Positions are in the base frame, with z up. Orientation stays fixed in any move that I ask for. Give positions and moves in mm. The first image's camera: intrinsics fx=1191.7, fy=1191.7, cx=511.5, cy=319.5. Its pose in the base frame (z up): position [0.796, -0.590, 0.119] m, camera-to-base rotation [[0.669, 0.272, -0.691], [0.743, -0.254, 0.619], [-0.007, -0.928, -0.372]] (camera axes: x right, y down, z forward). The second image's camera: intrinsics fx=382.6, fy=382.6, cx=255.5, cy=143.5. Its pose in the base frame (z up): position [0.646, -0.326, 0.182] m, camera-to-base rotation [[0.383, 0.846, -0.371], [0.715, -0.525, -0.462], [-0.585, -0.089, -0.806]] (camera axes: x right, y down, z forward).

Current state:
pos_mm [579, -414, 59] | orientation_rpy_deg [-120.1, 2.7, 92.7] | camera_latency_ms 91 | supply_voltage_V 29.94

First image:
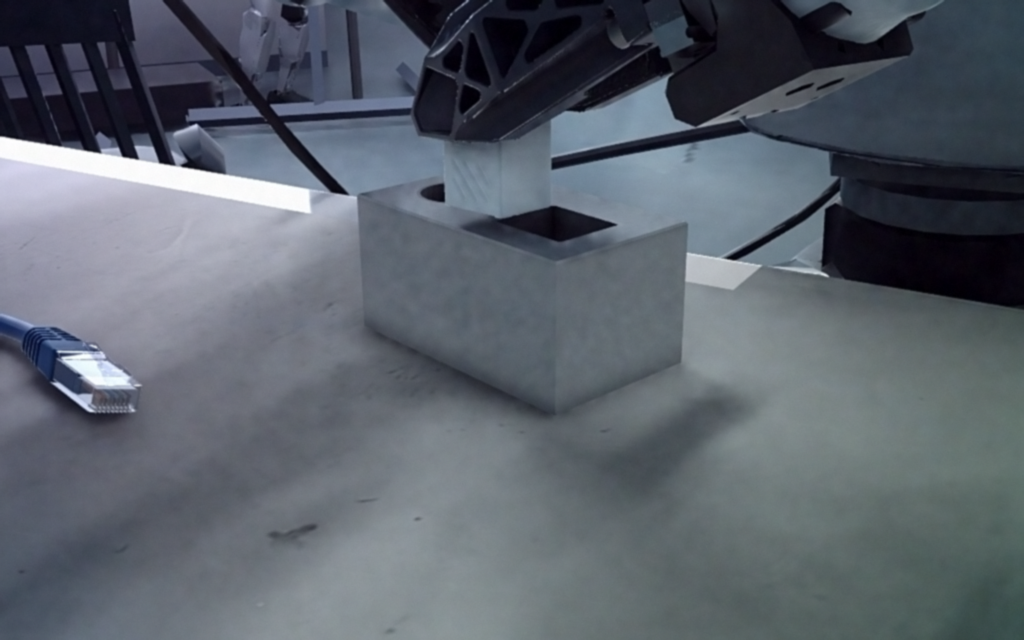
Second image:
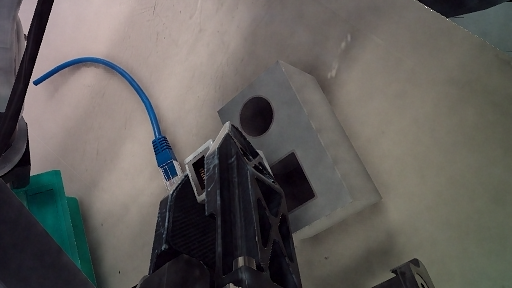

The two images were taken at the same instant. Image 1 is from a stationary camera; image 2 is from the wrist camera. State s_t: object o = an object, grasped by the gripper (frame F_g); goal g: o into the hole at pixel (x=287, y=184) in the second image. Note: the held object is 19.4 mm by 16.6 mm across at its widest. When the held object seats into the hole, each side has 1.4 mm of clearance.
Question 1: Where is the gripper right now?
[579, -414, 59]
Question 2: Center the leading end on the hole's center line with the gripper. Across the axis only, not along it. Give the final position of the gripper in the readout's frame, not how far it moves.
[588, -403, 59]
